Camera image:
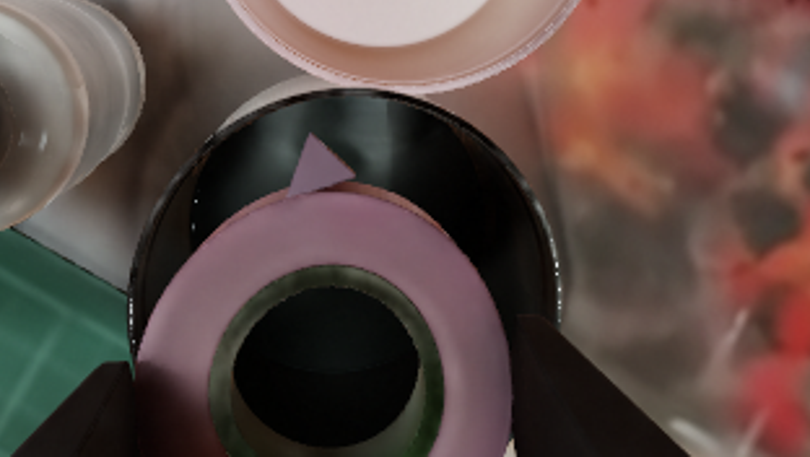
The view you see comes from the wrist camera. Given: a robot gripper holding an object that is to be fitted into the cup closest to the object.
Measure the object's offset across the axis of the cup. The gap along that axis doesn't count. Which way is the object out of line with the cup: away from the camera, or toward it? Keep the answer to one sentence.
It is out of line toward the camera.
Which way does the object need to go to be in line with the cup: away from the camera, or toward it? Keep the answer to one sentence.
It needs to go away from the camera.
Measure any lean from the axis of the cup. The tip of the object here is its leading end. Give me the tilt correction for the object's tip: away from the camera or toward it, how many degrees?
Toward the camera, 10°
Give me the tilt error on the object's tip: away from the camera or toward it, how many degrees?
Away from the camera, 10°
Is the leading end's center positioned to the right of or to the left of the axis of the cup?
left
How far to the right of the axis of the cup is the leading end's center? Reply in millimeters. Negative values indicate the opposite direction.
-3.7
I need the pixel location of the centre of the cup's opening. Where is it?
[349, 306]
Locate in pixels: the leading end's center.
[326, 349]
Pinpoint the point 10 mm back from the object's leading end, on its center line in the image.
[325, 366]
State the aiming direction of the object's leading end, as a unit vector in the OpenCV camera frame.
[-0.07, 0.16, 0.98]
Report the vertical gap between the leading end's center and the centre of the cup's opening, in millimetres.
21.2 mm
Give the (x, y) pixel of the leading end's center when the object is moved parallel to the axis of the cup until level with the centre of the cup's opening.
[323, 297]
